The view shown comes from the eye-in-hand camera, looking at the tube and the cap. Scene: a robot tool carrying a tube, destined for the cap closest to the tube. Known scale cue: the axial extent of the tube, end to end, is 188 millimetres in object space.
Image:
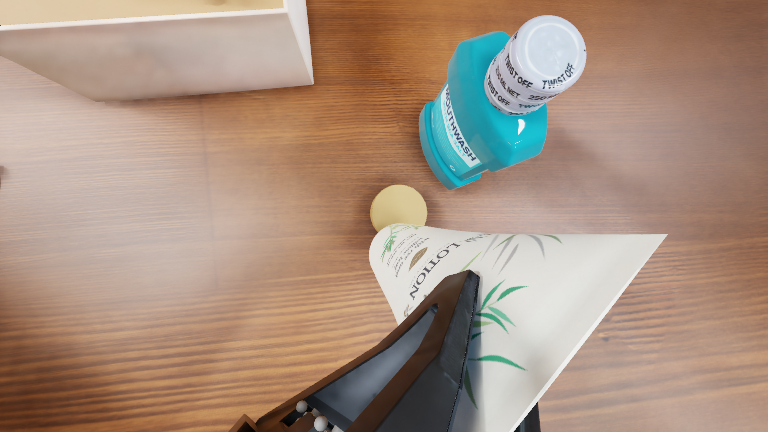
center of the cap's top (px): x=399, y=212
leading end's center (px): x=399, y=254
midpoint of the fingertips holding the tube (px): x=488, y=305
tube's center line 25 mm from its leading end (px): x=406, y=258
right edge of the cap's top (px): x=427, y=212
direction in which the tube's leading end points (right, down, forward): [-0.16, -0.02, 0.99]
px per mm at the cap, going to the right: 1.2
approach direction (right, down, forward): [-0.08, 0.04, 1.00]
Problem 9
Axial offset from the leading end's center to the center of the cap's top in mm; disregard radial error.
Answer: Can't tell exactly from nearly end-on: roughly 0 to 29 mm. A side view would settle it.
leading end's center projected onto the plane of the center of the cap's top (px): x=397, y=252
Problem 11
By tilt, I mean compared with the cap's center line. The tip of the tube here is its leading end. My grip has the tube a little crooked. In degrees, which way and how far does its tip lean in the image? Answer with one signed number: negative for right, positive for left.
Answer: 5°
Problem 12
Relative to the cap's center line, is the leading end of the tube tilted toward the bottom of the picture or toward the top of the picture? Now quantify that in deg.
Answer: up, 4°
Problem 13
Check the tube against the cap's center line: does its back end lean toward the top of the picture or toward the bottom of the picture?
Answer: down
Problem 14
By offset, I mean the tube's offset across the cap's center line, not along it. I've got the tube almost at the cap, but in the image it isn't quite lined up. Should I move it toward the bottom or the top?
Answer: top
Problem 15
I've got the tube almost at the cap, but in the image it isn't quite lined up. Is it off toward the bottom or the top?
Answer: bottom
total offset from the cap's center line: 33.4 mm
